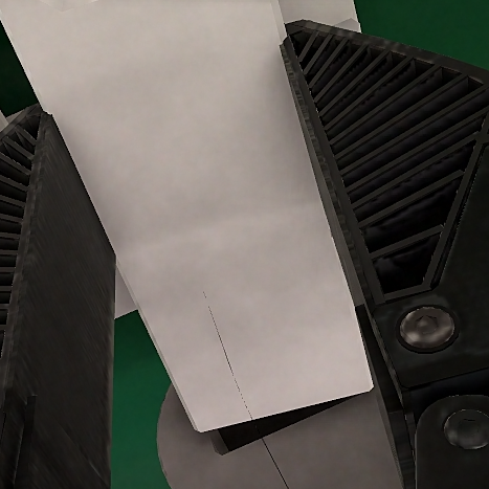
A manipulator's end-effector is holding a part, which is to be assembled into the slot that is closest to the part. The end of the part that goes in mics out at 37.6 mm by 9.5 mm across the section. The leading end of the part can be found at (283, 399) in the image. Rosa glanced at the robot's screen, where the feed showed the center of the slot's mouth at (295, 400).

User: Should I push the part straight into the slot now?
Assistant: Not yet. Tilt the part's rear end 7° closer to the camera, pivoting on its leading end. Roll it 12° counterclockwise, as seen from its rear end. Shift the part 2.2 mm right and 0.8 mm farther from the camera. Then push it straight in.

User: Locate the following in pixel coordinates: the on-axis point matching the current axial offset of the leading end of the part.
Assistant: (292, 392)

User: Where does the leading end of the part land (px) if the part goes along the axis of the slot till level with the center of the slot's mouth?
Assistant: (286, 407)
